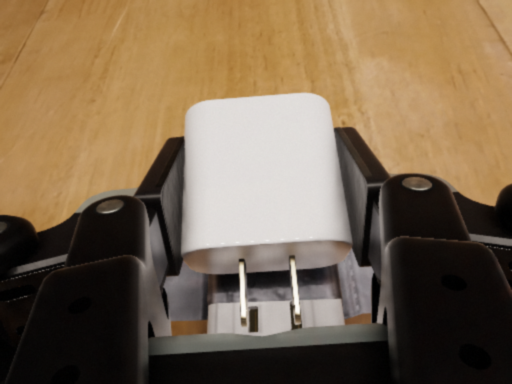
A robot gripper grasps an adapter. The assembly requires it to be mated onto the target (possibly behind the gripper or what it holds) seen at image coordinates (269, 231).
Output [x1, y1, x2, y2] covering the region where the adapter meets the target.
[160, 90, 450, 380]
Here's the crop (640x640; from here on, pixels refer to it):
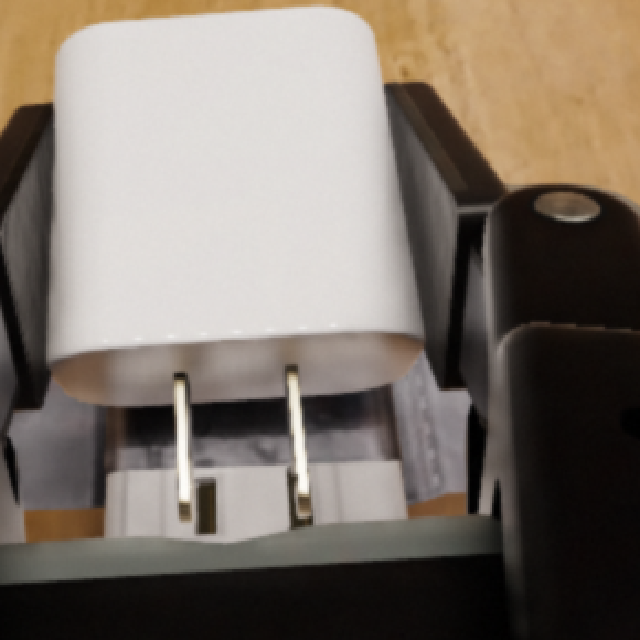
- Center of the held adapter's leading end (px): x=229, y=255
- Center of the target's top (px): x=240, y=313
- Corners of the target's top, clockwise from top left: x=122, y=198, x=353, y=176, x=392, y=460, x=105, y=476
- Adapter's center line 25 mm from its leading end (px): x=221, y=171
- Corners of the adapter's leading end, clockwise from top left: x=110, y=138, x=332, y=122, x=368, y=393, x=110, y=410
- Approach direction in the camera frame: [0.14, 0.56, 0.82]
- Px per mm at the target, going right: 6.6
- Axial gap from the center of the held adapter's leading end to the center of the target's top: 11.8 mm
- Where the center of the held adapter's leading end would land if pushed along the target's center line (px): x=238, y=296
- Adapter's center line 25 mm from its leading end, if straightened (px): x=204, y=143
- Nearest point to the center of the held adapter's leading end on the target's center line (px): x=231, y=273
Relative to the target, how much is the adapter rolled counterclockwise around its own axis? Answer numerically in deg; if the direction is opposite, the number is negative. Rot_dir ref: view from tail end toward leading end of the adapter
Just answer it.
1
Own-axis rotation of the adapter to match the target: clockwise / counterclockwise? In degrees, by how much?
Clockwise, 1°
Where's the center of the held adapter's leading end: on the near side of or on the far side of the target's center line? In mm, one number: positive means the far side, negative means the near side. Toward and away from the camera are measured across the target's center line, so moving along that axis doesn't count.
3.0
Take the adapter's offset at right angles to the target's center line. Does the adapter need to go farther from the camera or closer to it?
Closer to the camera, by 3.0 mm.
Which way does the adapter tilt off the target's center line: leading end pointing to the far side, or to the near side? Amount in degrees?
Far side, 10°
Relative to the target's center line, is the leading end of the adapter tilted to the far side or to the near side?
Far side
